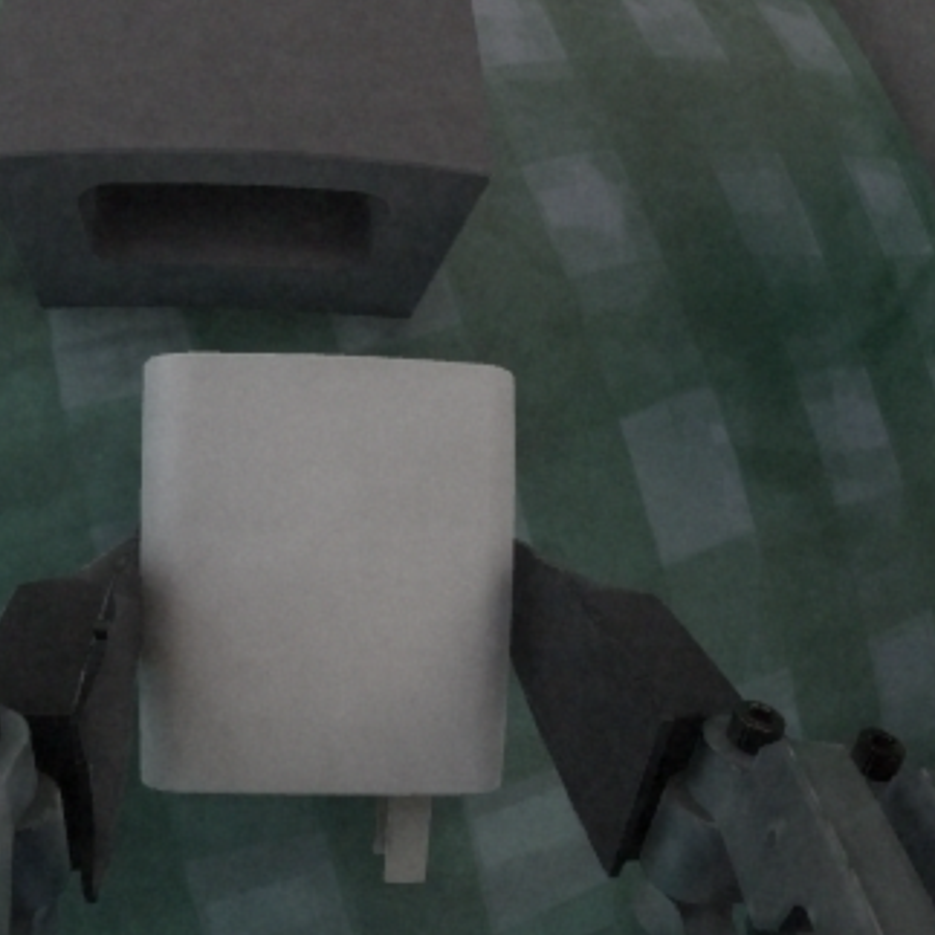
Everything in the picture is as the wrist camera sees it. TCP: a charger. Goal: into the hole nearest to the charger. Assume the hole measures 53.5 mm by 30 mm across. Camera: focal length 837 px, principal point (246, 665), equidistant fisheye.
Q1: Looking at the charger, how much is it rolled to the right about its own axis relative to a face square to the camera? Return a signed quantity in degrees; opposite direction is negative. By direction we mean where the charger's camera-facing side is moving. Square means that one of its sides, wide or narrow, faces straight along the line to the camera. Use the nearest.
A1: 5
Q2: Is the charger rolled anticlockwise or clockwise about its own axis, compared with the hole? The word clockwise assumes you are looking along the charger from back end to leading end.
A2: anticlockwise
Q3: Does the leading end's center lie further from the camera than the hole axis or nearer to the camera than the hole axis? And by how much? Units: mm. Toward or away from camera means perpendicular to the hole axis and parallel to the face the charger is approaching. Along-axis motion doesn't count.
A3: 16.0 mm nearer
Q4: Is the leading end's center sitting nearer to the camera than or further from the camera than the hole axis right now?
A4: nearer
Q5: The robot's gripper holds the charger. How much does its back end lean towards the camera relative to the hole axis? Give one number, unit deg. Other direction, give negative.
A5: -7
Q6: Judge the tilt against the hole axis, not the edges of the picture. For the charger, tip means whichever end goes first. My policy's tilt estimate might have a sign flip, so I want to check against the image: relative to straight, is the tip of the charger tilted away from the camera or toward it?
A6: The tip is tilted toward the camera.
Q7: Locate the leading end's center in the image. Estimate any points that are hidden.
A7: (326, 376)
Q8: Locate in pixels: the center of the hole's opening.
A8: (232, 227)
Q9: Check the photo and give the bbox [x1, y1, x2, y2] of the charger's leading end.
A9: [138, 351, 525, 403]
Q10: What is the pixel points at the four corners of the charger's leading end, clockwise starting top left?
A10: (138, 351), (525, 366), (472, 403), (161, 393)
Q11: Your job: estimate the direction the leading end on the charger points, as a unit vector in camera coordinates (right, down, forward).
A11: [0.01, -0.99, -0.13]
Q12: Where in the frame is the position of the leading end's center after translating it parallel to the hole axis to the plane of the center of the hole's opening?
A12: (325, 182)
